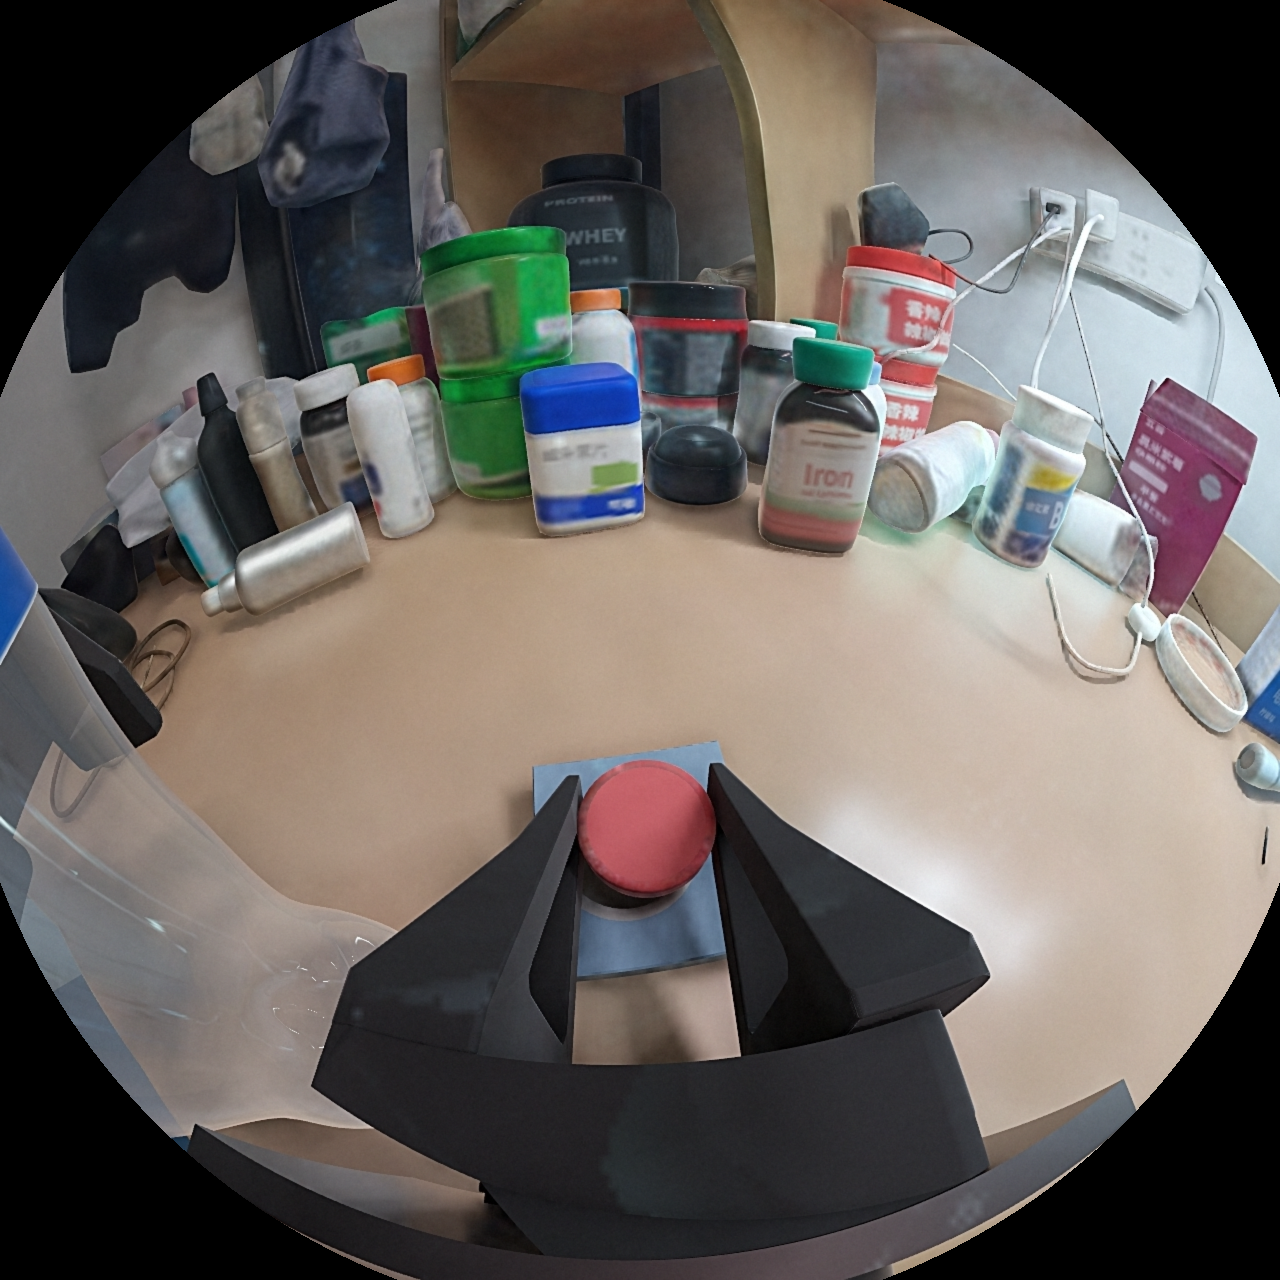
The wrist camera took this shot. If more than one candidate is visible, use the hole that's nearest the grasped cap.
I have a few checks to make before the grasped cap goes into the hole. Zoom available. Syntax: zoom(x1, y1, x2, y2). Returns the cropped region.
zoom(490, 760, 770, 1040)
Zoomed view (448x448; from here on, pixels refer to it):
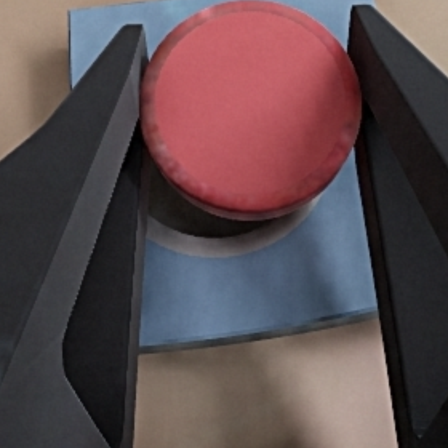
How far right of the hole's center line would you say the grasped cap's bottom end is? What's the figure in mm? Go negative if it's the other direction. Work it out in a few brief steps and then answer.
Leading end at (249, 122), hole at (215, 146)
Gap along the axis ≈ 12.1 mm
Pushed straight in, it lands at (251, 147)
Its miss has a component of 35.8 px right
Scale that way ≈ 5.79 px/mm
Offset = 35.8 / 5.79 = 6.2 mm
Answer: 6.2
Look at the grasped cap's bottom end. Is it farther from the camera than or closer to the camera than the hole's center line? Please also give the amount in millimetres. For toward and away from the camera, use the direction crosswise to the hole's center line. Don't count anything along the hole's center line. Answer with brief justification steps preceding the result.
Leading end at (249, 122), hole at (215, 146)
Gap along the axis ≈ 12.1 mm
Pushed straight in, it lands at (251, 147)
Its miss has a component of 5.5 px closer to the camera
Scale that way ≈ 5.25 px/mm
Offset = 5.5 / 5.25 = 1.0 mm
Answer: 1.0 mm closer
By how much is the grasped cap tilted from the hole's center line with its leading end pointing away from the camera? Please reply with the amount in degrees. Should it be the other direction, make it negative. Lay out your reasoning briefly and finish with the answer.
If it were straight, the grasped cap would be seen about 22° from end-on
It's seen about 10° from end-on
Its rear end leans 22 - 10 = 12° closer to the camera, so its leading end points farther from the camera
Answer: 12
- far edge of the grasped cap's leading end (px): (237, 28)
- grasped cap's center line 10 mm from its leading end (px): (250, 111)
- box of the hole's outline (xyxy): [118, 62, 312, 237]
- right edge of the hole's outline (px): (311, 134)
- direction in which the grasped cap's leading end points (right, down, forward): [0.01, 0.55, 0.83]
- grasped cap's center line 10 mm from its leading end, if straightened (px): (248, 97)
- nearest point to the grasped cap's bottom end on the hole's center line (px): (210, 120)
